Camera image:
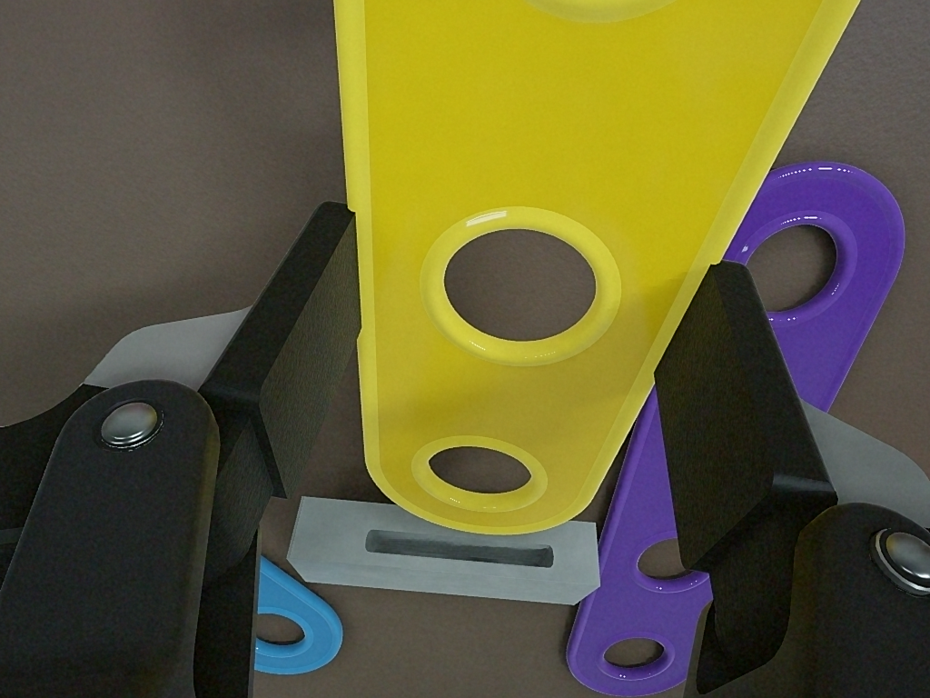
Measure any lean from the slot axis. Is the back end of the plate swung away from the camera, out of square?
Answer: Yes
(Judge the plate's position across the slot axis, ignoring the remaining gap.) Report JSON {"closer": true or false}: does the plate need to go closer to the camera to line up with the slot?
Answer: {"closer": true}
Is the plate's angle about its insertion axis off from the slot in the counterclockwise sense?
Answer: No.
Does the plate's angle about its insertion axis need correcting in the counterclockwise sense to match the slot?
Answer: Yes.
